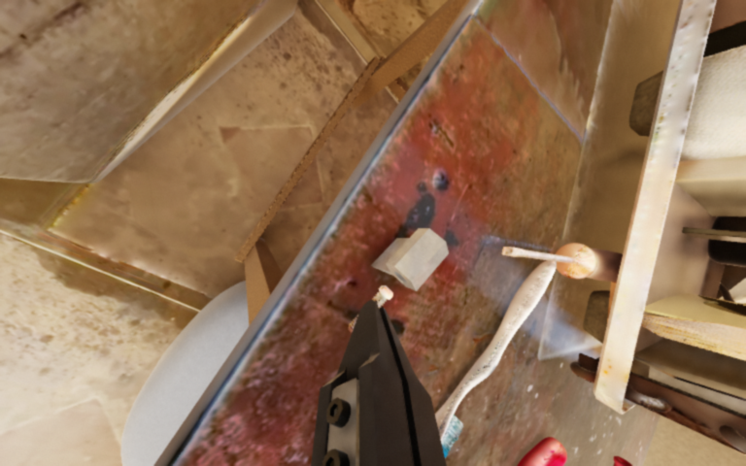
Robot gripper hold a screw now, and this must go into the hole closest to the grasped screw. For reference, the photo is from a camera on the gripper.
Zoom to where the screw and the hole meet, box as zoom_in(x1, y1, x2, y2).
zoom_in(320, 260, 420, 360)
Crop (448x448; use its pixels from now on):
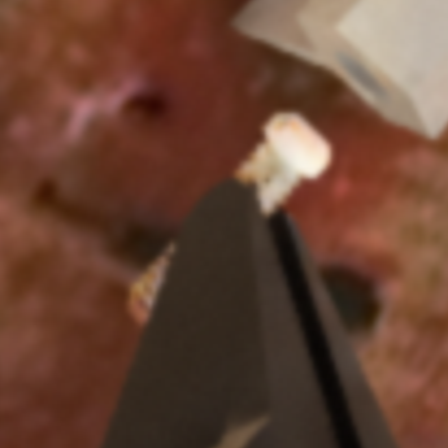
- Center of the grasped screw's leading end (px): [311, 128]
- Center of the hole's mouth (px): [362, 76]
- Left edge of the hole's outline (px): [334, 51]
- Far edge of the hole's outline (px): [357, 82]
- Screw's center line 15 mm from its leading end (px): [203, 248]
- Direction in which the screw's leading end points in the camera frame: [0.67, -0.75, -0.01]
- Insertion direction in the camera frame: [0.68, -0.68, 0.26]
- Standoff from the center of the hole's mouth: 7 mm
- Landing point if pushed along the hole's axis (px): [363, 70]
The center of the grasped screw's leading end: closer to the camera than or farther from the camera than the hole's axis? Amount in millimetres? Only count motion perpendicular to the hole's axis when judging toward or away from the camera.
3 mm closer
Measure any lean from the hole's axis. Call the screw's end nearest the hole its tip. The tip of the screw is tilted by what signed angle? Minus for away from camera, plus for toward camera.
+16°
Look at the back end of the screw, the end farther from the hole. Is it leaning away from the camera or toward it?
Away
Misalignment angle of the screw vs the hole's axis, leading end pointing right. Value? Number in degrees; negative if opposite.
0
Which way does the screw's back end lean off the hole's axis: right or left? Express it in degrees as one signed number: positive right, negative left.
0
